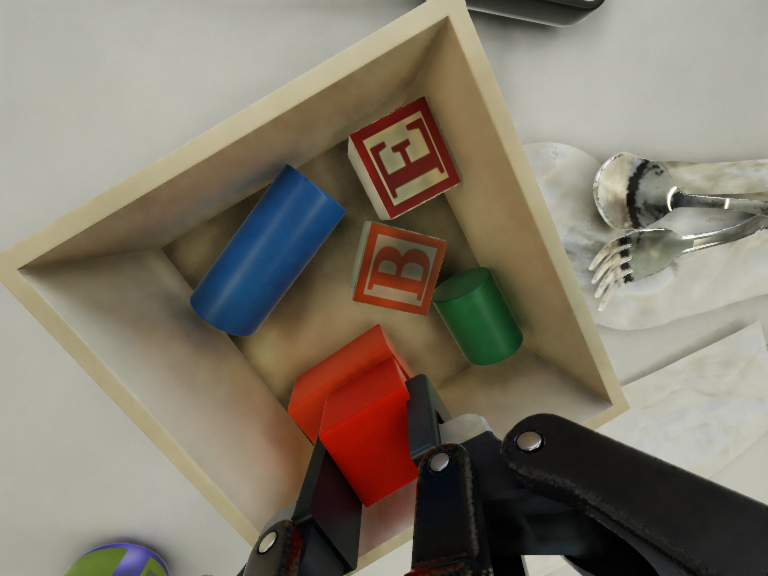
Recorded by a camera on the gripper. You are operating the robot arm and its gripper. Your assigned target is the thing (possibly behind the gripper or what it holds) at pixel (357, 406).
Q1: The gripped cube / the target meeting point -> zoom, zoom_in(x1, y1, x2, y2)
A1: zoom_in(210, 190, 540, 520)
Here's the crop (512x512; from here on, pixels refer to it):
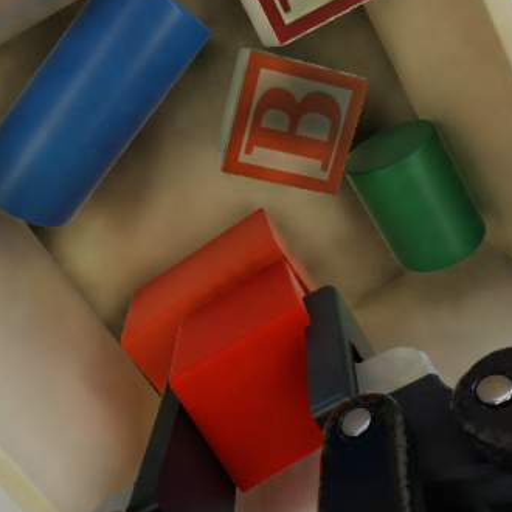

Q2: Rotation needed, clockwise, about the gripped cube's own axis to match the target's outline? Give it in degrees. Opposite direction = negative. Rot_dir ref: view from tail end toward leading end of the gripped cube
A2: -3.6

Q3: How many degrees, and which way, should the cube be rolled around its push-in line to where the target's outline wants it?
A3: 3.6° counterclockwise.

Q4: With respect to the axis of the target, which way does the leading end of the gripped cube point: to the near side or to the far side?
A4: Far side

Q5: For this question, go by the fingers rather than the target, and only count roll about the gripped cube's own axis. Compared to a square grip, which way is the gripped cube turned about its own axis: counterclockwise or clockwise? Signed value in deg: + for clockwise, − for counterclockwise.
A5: 0.7

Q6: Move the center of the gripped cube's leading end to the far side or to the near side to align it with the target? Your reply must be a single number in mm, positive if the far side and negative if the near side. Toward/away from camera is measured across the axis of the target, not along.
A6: 0.6

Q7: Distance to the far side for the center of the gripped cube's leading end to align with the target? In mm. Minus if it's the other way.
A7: 0.6

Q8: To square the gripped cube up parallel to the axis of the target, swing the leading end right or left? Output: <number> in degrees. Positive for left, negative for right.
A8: 1.5

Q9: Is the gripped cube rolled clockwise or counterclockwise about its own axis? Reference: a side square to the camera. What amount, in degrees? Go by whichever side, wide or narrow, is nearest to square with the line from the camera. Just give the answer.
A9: 21.9° counterclockwise

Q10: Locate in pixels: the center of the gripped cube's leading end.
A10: [260, 332]

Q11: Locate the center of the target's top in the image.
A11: [229, 335]

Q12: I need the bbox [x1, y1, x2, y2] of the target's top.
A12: [117, 241, 334, 424]

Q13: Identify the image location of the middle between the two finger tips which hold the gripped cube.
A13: [272, 360]

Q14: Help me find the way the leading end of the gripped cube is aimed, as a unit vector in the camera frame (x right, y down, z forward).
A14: [-0.09, -0.12, 0.99]

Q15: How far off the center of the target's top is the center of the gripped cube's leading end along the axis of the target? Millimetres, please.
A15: 1.8 mm

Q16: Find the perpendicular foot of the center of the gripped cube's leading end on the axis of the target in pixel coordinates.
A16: [229, 339]

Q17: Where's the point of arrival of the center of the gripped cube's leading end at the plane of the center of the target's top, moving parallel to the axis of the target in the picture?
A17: [259, 328]

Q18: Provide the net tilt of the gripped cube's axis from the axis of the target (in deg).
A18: 6.0
